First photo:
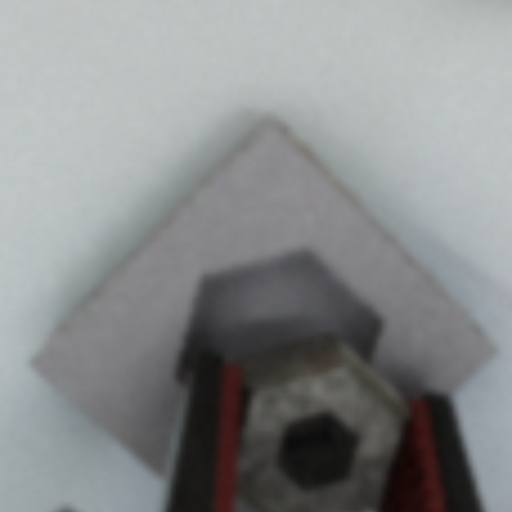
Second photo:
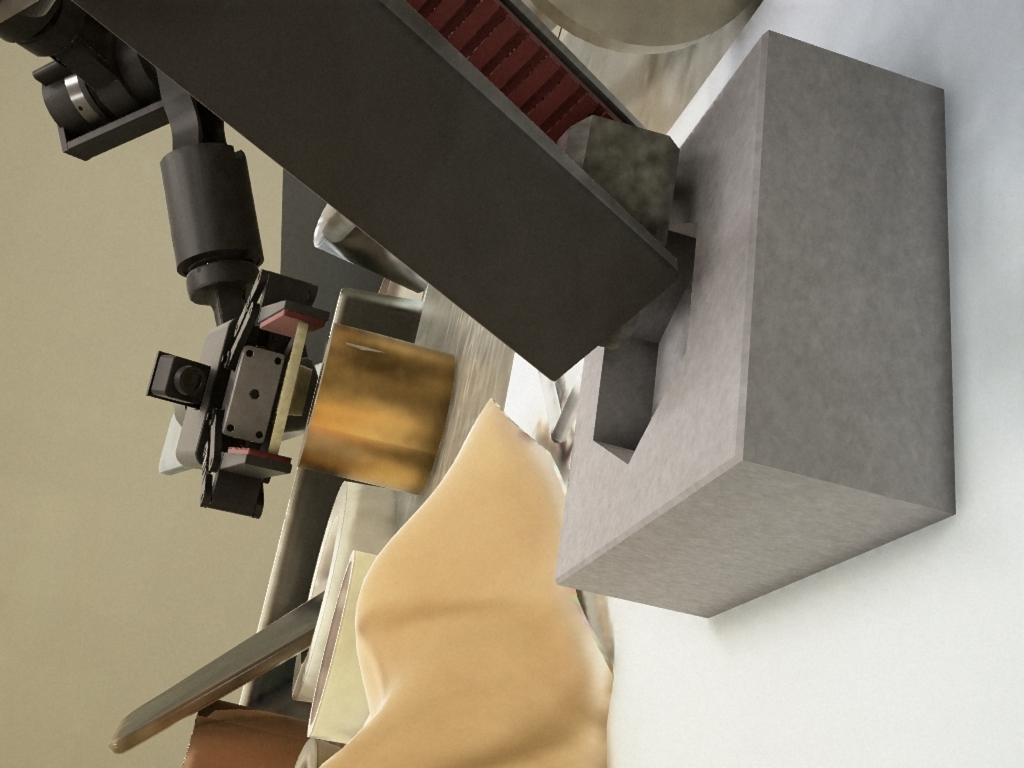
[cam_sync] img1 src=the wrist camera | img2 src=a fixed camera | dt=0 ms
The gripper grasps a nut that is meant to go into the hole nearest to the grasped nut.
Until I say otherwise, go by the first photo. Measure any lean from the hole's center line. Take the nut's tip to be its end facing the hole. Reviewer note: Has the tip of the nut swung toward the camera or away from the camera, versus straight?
The tip has swung 2° away from the camera.
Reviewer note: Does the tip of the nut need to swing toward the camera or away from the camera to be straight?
The tip needs to swing 2° toward the camera.
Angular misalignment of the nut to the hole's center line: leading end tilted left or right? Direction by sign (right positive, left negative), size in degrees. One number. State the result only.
-6
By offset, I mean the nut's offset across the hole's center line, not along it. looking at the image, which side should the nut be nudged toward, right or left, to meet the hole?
left
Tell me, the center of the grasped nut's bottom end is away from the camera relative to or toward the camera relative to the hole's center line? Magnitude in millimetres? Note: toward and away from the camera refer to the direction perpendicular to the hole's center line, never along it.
Away, 12.4 mm
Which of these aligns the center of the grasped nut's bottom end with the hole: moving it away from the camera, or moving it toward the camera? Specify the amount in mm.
Toward, 12.4 mm
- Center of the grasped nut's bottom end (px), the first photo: (303, 416)
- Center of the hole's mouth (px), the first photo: (278, 349)
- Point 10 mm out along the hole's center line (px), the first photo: (280, 369)
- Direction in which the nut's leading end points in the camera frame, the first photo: [-0.14, -0.20, 0.97]
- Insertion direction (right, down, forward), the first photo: [-0.04, -0.24, 0.97]
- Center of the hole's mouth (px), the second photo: (641, 338)
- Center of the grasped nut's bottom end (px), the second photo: (643, 248)
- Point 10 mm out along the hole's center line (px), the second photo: (577, 321)
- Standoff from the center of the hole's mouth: 3.1 mm
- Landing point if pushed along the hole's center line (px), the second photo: (662, 254)
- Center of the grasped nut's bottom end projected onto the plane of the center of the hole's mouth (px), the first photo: (302, 409)
